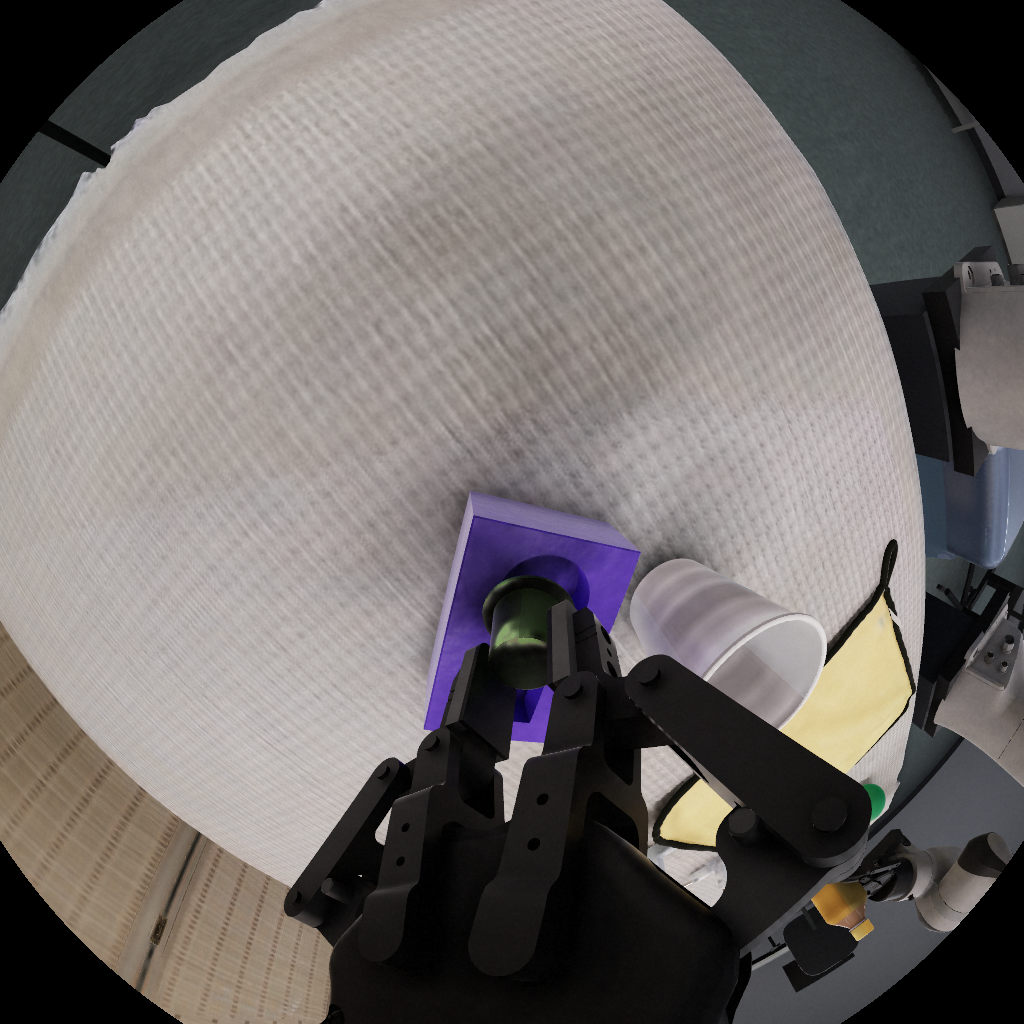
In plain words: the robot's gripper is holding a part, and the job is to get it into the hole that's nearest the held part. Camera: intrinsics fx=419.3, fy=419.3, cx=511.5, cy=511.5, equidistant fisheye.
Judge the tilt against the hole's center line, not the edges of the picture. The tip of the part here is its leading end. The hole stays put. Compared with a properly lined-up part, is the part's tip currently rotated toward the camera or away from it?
The tip is rotated 2° toward the camera.
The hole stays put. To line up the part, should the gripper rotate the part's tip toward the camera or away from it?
Rotate the tip 2° away from the camera.
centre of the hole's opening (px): (544, 599)
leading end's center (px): (529, 614)
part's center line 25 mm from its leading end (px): (525, 658)
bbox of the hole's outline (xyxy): [496, 555, 589, 638]
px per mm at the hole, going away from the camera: 2.2
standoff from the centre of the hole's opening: 8 mm
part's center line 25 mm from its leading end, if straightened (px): (541, 652)
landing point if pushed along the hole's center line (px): (525, 604)
